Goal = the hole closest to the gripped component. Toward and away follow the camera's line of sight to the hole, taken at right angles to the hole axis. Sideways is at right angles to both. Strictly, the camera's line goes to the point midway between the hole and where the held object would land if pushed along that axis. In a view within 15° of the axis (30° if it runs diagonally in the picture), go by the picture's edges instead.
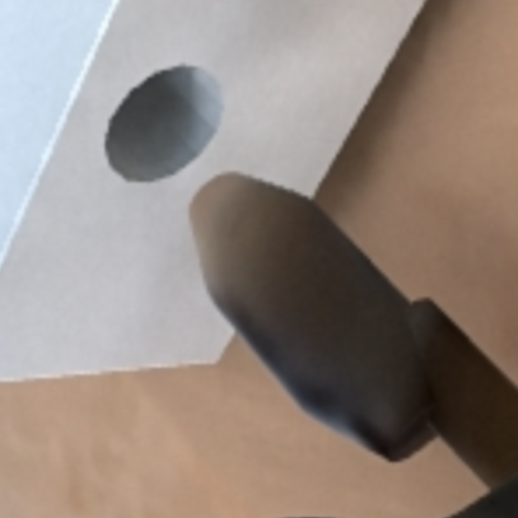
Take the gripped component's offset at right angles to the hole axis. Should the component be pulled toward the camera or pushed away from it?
pushed

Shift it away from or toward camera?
Away

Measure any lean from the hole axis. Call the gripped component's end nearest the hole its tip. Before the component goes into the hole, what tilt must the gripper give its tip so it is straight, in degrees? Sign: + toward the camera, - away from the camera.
-2°

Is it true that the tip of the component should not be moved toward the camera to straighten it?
Yes

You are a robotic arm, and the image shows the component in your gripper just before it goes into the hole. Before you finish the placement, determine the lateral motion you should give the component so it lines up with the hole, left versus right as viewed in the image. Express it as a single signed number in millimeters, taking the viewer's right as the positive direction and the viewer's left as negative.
+1.9 mm

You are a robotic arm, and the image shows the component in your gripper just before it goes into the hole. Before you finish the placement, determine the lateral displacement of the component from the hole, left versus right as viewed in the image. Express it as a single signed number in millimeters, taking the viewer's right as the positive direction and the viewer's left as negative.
-1.9 mm
